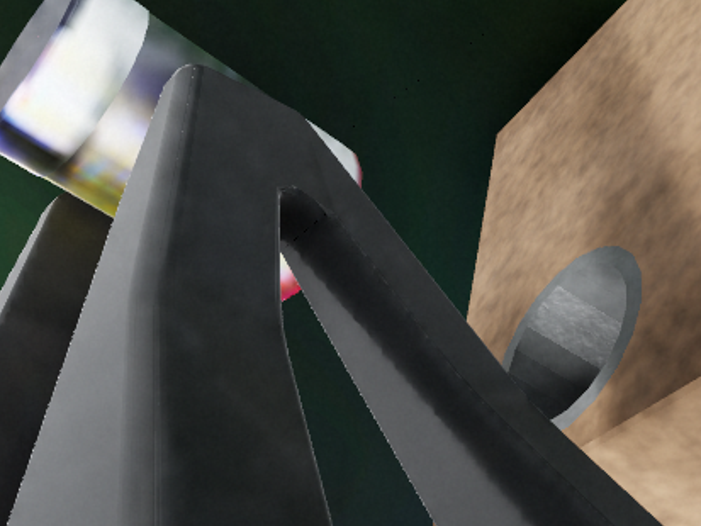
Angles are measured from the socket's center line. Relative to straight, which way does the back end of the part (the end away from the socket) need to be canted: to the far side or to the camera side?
Far side
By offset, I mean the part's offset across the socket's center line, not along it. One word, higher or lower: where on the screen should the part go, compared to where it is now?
higher
